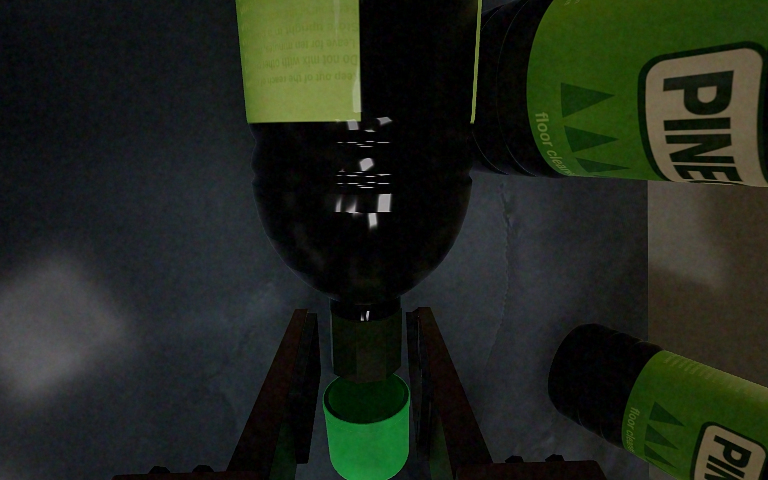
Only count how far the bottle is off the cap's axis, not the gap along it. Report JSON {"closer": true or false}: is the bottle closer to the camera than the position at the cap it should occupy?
{"closer": false}
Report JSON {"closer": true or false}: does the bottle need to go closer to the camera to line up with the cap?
{"closer": true}
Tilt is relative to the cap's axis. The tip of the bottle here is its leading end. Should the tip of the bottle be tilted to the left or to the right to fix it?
The tip should be tilted to the right.
